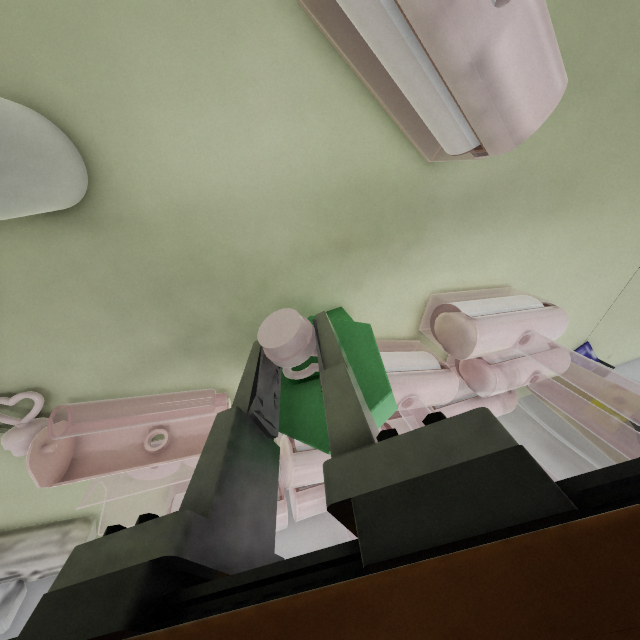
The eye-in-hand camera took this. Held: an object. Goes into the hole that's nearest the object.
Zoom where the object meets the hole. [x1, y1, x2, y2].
[260, 280, 390, 410]
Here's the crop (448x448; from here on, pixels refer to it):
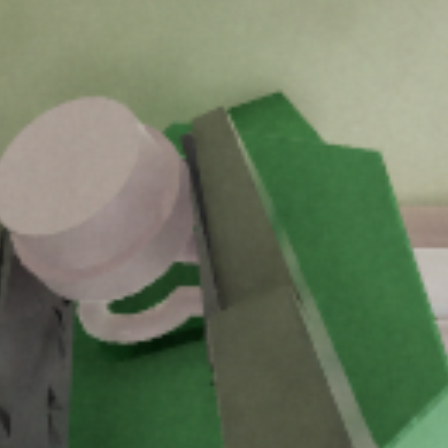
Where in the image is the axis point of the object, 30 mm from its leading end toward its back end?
[103, 207]
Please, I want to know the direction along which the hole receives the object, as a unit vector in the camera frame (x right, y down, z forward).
[0.34, 0.54, 0.77]
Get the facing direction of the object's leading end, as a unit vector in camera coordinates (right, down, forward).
[0.37, 0.59, 0.71]
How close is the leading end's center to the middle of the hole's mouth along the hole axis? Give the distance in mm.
2.6 mm
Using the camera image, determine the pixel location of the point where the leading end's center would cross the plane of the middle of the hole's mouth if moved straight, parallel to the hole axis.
[204, 324]
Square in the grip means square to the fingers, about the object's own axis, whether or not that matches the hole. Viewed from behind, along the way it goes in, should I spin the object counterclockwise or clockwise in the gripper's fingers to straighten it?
counterclockwise
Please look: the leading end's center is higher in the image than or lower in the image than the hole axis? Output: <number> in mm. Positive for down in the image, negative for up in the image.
1.6
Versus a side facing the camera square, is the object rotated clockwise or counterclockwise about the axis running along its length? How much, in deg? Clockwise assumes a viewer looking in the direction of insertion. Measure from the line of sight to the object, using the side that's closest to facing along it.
clockwise, 30°
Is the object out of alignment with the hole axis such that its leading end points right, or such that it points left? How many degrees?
right, 2°
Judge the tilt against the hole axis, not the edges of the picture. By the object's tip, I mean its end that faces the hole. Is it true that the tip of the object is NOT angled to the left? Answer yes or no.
yes
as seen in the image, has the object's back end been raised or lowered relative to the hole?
it's been raised.
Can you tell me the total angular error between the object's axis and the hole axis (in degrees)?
5°
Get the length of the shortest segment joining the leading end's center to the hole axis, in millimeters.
1.9 mm
